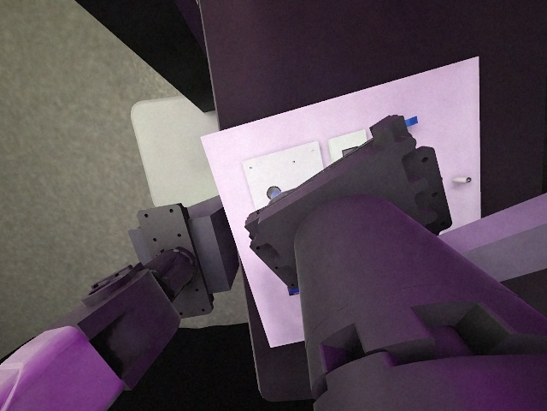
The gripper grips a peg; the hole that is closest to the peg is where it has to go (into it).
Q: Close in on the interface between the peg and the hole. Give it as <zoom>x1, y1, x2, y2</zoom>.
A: <zoom>220, 140, 320, 240</zoom>
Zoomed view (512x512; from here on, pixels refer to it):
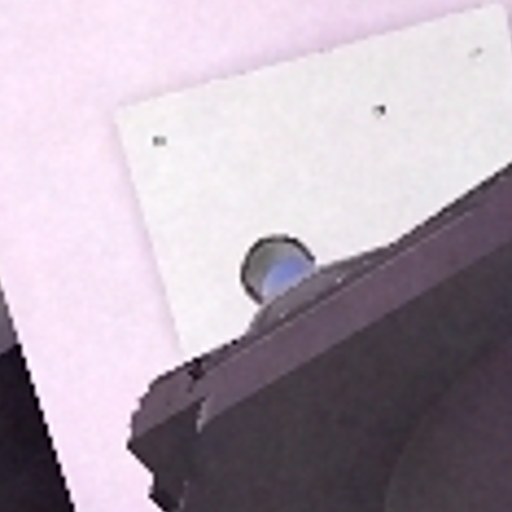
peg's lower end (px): (294, 286)
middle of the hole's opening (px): (278, 273)
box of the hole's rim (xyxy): [247, 241, 309, 304]
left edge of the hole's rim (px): (246, 273)
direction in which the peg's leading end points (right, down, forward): [-0.13, -0.36, 0.93]
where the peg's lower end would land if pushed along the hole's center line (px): (292, 274)
